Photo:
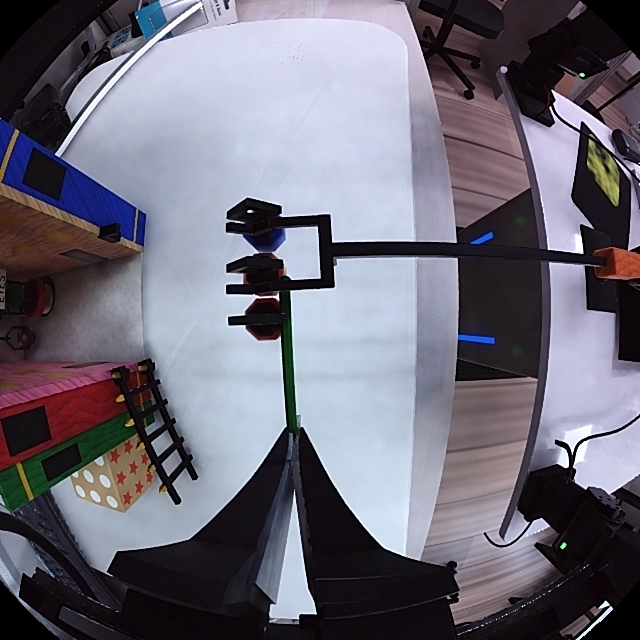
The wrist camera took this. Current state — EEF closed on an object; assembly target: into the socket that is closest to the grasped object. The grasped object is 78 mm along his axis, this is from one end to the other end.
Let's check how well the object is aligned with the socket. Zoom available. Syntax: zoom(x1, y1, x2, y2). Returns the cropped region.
zoom(220, 240, 360, 380)
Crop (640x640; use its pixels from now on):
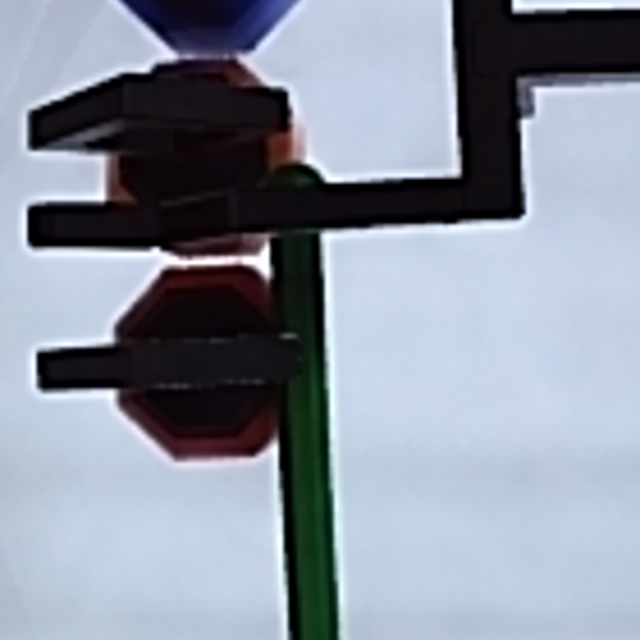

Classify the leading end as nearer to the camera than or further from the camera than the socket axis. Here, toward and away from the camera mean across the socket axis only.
further

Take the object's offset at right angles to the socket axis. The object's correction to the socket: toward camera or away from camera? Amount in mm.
Toward camera, 9 mm.

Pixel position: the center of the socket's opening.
[157, 139]

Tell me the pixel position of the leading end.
[293, 161]

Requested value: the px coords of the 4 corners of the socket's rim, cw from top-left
[75, 146], [138, 125], [241, 133], [174, 152]

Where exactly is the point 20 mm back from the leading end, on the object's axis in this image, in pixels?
[303, 418]

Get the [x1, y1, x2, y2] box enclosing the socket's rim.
[75, 125, 241, 152]

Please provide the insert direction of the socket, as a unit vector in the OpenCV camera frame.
[-0.05, -1.00, -0.02]

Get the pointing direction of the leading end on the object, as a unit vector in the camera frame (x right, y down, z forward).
[-0.03, -1.00, -0.08]

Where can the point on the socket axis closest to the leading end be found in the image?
[157, 148]

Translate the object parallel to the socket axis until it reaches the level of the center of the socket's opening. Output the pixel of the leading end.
[293, 153]

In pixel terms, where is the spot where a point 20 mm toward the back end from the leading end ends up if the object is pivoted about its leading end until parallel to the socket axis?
[306, 419]
